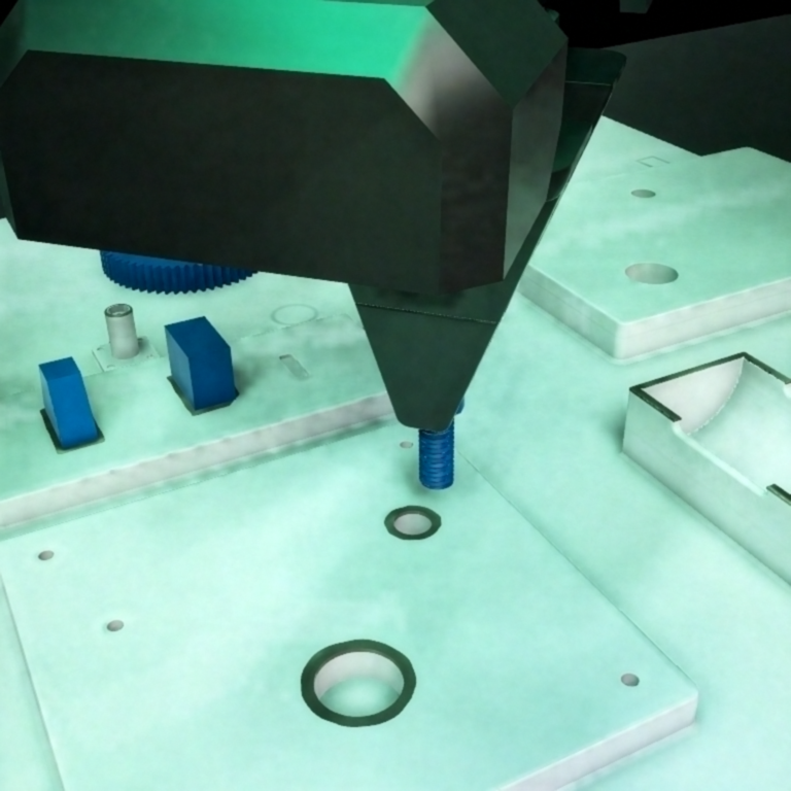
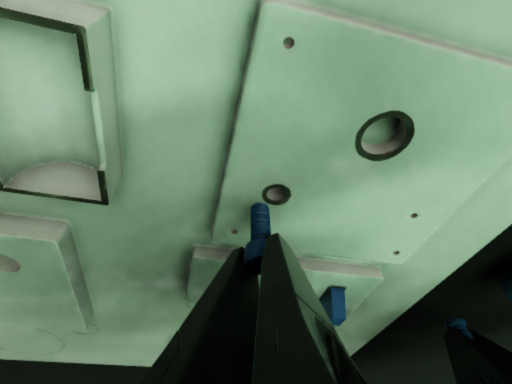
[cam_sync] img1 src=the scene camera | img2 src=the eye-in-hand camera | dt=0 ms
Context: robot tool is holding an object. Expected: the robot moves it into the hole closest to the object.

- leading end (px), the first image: (436, 480)
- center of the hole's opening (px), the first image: (412, 522)
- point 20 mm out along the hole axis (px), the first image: (412, 450)
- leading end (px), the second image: (259, 208)
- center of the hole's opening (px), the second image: (276, 194)
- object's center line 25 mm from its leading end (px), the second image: (261, 259)
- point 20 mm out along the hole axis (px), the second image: (280, 229)
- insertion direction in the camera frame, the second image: [-0.02, -0.68, 0.73]
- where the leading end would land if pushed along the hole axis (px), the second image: (259, 195)
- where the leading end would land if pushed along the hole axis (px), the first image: (436, 508)

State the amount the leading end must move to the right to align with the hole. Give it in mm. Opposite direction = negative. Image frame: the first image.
-5

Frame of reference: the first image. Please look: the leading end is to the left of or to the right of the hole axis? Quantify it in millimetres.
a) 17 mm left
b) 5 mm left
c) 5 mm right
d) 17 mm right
c

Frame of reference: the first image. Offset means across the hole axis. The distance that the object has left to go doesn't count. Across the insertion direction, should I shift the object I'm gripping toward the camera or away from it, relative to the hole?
I should shift it toward the camera.

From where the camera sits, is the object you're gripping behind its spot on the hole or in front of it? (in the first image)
Behind
